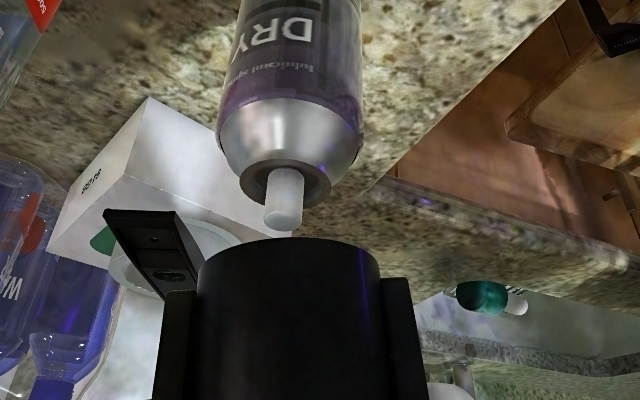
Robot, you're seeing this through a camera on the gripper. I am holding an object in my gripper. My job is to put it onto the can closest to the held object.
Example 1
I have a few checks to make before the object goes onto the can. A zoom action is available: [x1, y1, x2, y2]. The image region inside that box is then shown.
[150, 140, 410, 400]
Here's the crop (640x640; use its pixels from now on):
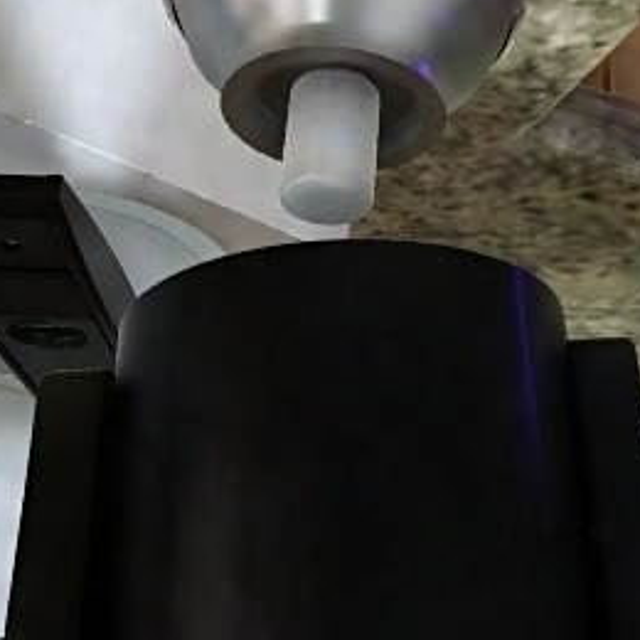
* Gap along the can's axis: 17.2 mm
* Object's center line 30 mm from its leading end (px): (352, 609)
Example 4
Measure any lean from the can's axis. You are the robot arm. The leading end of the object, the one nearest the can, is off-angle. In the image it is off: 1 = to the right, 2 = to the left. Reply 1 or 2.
2
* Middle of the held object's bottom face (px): (345, 336)
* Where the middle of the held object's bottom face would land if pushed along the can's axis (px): (354, 208)
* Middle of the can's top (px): (325, 207)
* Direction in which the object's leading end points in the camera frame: [-0.06, -0.85, 0.52]
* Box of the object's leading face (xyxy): [119, 237, 564, 406]
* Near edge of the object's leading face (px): (356, 237)
